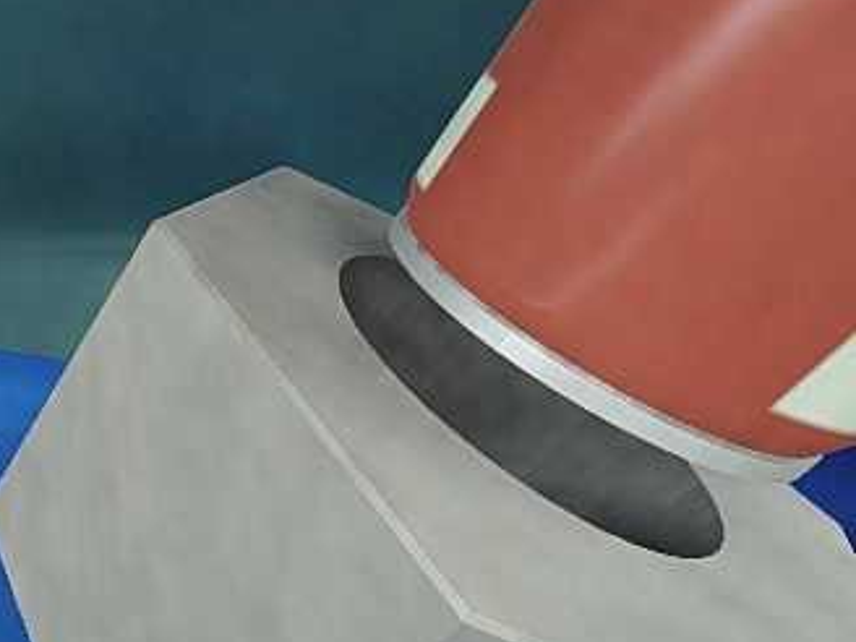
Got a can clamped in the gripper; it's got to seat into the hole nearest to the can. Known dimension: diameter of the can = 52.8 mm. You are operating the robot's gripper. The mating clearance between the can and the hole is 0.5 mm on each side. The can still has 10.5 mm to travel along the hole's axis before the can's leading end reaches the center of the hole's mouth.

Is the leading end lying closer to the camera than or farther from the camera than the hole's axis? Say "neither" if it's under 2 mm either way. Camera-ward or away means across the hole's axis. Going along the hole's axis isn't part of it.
neither

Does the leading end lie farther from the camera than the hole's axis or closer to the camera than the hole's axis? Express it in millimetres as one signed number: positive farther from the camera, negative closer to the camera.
-0.2

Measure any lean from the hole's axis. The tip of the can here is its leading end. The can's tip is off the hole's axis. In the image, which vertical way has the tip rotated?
Down

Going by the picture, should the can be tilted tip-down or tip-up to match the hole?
tip-up

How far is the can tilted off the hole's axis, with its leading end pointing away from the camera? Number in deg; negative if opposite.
1

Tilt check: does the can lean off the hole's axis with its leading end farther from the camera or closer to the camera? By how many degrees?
1° farther

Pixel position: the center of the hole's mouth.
[516, 379]

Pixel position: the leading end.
[575, 325]

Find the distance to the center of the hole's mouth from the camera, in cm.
12.5 cm

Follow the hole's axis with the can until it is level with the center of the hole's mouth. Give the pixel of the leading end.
[517, 381]
